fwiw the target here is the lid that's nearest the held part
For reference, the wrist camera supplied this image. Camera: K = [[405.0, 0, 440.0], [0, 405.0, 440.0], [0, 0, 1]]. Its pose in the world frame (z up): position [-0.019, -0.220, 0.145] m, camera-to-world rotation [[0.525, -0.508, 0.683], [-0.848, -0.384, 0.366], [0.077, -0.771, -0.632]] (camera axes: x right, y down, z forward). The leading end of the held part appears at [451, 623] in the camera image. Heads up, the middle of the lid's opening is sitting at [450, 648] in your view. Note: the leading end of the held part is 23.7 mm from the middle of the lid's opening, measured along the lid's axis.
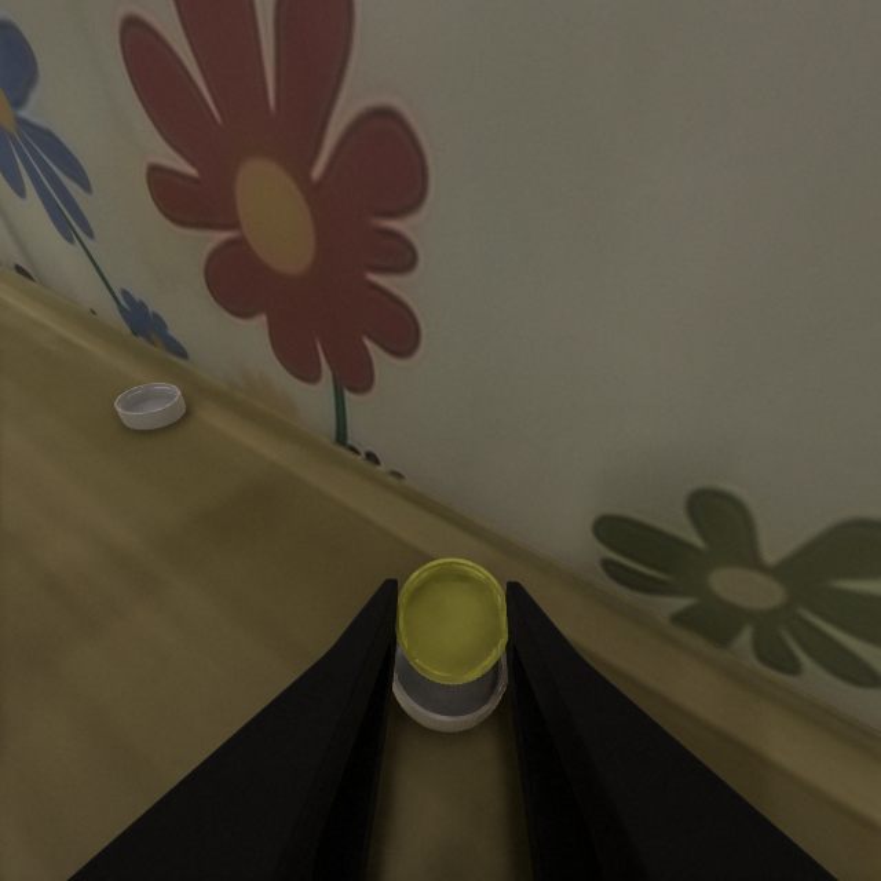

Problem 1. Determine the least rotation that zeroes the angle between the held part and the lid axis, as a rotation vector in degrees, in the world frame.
[-4, 16, 0]
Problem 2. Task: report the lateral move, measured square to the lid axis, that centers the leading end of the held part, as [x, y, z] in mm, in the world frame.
[3.9, 0.2, 0.0]
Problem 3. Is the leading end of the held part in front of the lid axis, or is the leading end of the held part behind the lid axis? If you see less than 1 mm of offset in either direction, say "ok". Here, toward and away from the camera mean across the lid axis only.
in front
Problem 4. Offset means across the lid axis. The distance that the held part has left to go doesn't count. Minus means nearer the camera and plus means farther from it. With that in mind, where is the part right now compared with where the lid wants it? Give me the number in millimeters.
-4 mm
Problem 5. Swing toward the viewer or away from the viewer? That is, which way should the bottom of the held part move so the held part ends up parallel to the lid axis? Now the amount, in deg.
toward, 16 deg
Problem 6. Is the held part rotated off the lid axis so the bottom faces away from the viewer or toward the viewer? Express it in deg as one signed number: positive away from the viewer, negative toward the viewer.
+16
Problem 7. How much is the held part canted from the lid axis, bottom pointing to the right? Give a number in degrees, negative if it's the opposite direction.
+1
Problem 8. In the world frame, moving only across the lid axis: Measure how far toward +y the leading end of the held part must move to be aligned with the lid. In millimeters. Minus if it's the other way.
0
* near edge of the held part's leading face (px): [439, 684]
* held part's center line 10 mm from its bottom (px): [452, 615]
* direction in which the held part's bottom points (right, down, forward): [0.00, 0.58, 0.82]
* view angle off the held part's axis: 11 deg
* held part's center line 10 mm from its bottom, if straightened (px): [455, 605]
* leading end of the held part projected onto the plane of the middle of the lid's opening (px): [444, 659]
